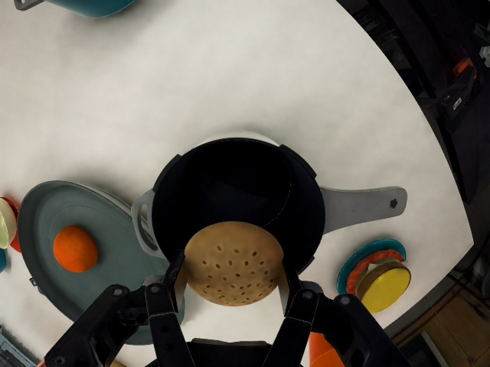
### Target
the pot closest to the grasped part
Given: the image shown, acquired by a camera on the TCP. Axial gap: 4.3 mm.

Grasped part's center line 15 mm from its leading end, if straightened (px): (232, 277)
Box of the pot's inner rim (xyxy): [154, 140, 323, 291]
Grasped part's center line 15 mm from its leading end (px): (232, 279)
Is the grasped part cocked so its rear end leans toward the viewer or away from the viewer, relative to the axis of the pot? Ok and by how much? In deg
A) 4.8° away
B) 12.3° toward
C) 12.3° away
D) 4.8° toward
A
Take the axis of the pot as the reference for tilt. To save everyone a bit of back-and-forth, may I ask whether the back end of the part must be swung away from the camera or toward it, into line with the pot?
Toward
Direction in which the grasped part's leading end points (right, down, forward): [0.02, -0.38, 0.92]
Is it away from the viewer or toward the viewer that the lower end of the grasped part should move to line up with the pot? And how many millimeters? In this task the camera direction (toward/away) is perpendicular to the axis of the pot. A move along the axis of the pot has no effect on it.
24.6 mm toward
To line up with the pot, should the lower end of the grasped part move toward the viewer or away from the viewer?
Toward
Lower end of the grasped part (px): (233, 263)
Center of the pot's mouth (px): (237, 228)
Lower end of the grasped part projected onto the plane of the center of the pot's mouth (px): (233, 259)
